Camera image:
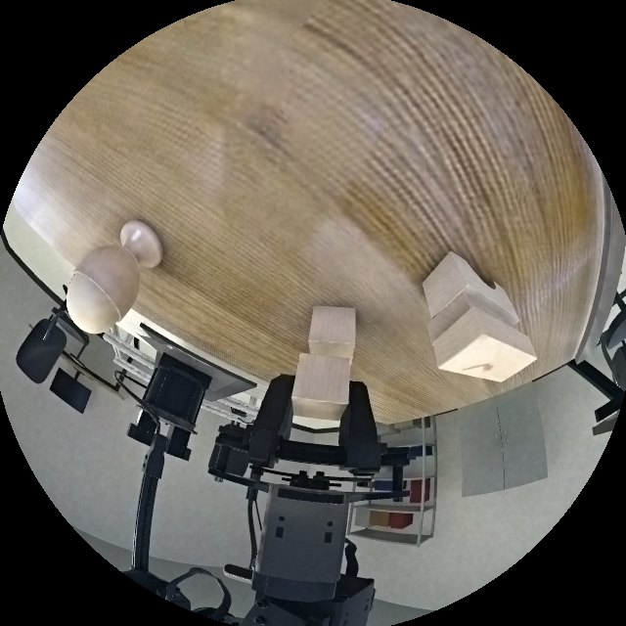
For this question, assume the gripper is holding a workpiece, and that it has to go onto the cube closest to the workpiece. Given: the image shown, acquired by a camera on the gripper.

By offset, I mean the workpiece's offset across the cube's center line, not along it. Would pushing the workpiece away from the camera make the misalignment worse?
No
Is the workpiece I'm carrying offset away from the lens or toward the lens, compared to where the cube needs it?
It's offset toward the lens.
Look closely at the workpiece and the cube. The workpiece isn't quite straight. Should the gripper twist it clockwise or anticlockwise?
anticlockwise
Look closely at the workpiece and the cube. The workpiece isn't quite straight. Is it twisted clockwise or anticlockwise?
clockwise
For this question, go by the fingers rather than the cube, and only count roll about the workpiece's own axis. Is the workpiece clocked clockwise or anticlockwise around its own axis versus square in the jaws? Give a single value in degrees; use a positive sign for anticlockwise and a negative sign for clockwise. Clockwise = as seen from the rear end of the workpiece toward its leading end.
-1
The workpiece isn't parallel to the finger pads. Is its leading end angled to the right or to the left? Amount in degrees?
0°
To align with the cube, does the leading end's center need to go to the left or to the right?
right
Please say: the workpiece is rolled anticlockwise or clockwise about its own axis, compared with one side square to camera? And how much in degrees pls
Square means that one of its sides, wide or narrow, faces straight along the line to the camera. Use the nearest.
clockwise, 2°
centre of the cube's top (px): [331, 354]
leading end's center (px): [323, 367]
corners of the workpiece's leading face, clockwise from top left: [300, 351], [350, 357], [342, 380], [300, 375]
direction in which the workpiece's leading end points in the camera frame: [0.12, -0.70, 0.71]
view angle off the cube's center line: 60°
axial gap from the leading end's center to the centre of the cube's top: 13.5 mm
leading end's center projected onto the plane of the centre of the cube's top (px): [325, 349]
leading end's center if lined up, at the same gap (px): [329, 371]
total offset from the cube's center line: 7.0 mm
